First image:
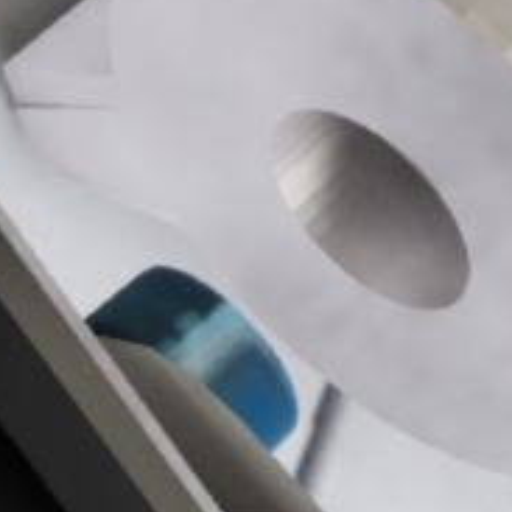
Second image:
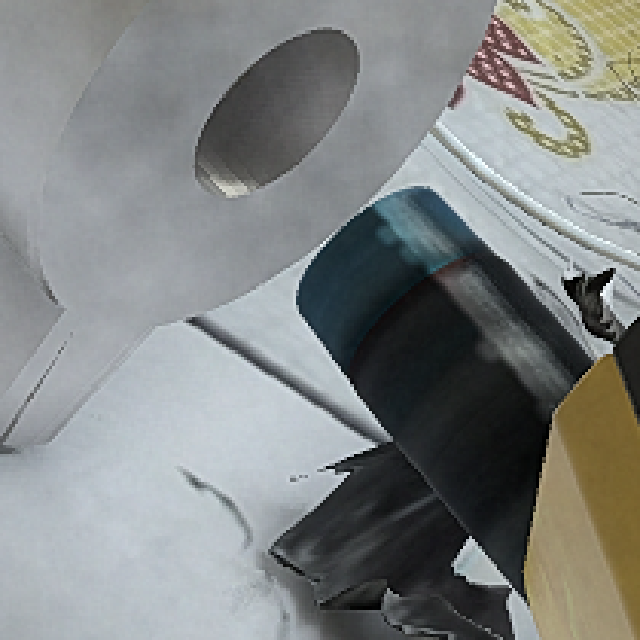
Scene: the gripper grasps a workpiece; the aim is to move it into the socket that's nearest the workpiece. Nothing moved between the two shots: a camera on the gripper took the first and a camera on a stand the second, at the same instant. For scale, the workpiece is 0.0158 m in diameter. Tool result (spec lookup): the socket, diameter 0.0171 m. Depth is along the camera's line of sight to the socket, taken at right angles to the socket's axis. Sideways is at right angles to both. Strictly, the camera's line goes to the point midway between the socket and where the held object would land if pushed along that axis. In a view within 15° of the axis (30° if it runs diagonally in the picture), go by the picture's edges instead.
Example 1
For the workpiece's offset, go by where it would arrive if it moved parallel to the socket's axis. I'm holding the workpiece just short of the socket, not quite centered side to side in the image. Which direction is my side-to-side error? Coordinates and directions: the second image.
Leftward.
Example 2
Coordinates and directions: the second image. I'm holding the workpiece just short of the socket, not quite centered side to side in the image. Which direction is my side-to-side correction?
Rightward.
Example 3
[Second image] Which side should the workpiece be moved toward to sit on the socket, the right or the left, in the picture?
right
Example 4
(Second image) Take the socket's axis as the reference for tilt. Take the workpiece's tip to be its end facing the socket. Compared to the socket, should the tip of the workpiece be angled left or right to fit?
Left.
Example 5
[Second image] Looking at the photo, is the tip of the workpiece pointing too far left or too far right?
It's pointing too far right.
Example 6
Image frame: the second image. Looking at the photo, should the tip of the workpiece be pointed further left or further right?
It should be pointed further left.
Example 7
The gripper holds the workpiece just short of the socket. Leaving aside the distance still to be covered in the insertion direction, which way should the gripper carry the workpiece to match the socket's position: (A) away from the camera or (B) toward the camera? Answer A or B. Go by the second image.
B
